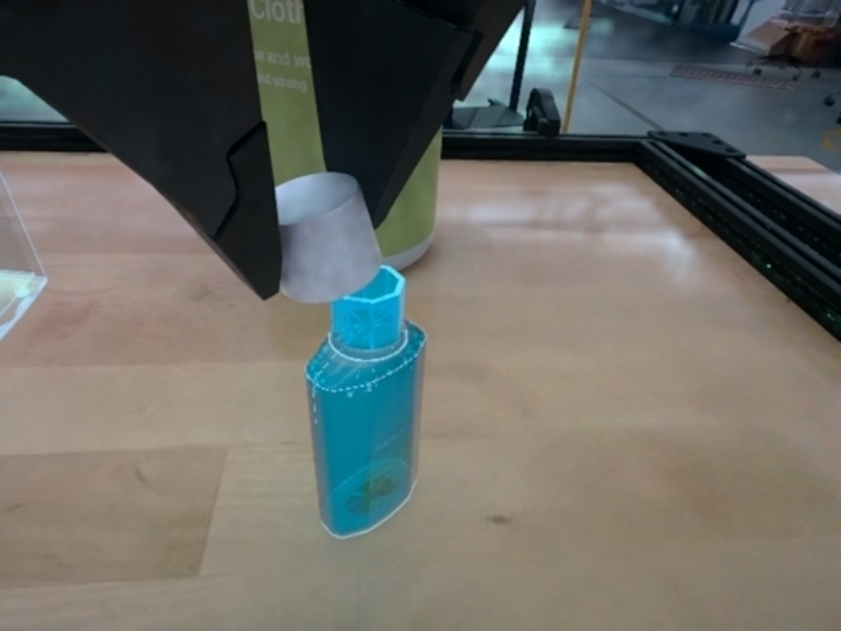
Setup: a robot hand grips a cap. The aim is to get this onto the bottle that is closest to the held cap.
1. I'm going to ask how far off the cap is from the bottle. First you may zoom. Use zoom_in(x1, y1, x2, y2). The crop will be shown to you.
zoom_in(200, 140, 440, 380)
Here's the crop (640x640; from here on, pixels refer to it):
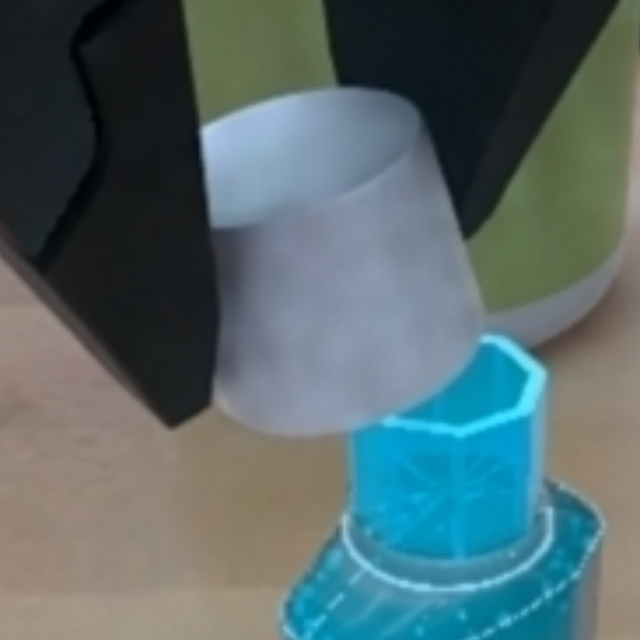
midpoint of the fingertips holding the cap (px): [318, 308]
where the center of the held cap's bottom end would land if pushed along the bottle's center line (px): [355, 423]
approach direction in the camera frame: [-0.05, 0.81, 0.59]
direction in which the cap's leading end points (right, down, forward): [0.19, 0.77, 0.62]
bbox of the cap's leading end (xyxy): [215, 275, 487, 438]
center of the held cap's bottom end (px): [350, 350]

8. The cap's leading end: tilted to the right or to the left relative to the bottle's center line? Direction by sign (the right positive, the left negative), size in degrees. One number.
14

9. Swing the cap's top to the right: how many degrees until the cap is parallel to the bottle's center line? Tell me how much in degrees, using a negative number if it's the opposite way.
14
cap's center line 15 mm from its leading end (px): [293, 189]
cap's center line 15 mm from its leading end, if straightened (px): [341, 182]
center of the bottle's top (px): [447, 379]
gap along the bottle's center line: 7.3 mm

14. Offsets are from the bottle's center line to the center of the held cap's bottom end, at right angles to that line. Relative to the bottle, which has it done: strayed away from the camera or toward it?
toward

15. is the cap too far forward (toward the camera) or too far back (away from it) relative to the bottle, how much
too far forward, 6.7 mm
